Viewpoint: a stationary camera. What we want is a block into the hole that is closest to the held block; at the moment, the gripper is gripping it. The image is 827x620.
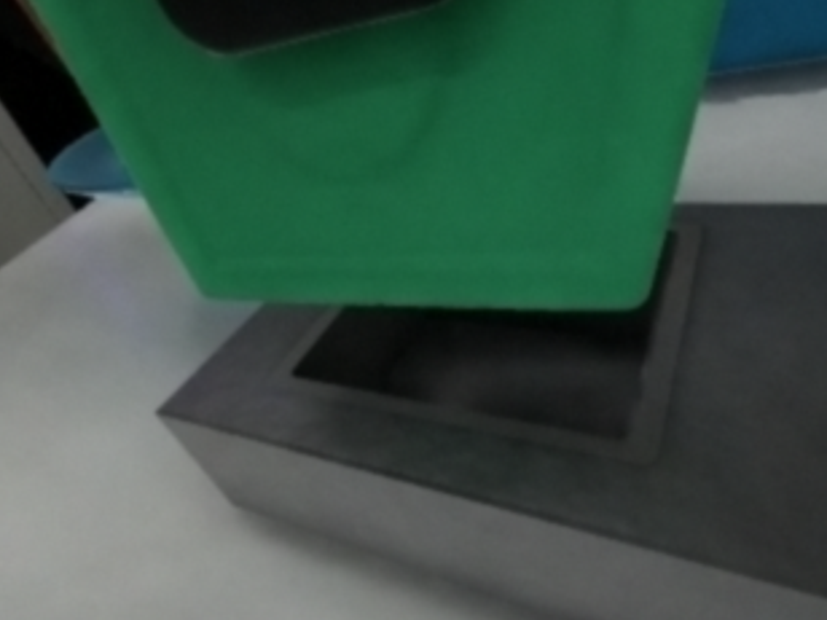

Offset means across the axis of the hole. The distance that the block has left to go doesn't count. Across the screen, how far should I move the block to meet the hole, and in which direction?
6 mm to the right
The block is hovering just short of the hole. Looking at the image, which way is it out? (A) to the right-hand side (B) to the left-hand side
B
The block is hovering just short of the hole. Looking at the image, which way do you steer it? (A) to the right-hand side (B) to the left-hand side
A
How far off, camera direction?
7 mm too close to the camera.
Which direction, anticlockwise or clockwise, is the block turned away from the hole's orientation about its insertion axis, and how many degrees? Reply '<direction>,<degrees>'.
anticlockwise,4
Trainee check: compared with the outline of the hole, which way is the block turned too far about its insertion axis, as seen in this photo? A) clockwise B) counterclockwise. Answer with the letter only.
B
